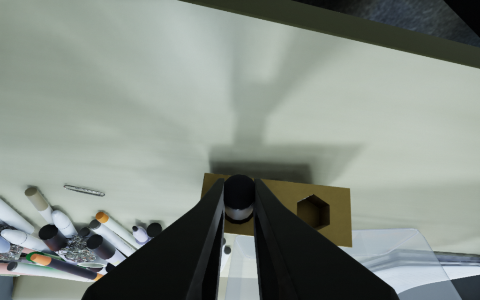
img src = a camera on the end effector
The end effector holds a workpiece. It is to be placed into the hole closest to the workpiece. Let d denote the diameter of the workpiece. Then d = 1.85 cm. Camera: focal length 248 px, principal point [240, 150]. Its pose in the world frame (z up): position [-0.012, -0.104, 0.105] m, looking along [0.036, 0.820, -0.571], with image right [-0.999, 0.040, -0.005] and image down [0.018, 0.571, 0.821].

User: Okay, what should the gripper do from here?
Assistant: It's lined up and straight, so push it straight in.

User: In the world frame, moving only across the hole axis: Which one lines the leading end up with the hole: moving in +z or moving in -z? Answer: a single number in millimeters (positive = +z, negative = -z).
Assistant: 0

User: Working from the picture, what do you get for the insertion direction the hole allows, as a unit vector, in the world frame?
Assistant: [0.04, 0.96, -0.27]
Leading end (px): [238, 204]
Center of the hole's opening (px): [238, 204]
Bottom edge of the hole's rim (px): [238, 224]
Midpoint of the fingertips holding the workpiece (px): [239, 188]
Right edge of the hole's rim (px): [257, 204]
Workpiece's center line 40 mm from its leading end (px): [239, 193]
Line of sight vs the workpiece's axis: 7°
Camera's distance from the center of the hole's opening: 15.2 cm

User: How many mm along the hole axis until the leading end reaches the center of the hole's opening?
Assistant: Hard to tell from nearly end-on: about 0 to 10 mm. A side view would settle it.
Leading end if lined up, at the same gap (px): [238, 204]
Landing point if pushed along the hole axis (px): [238, 204]
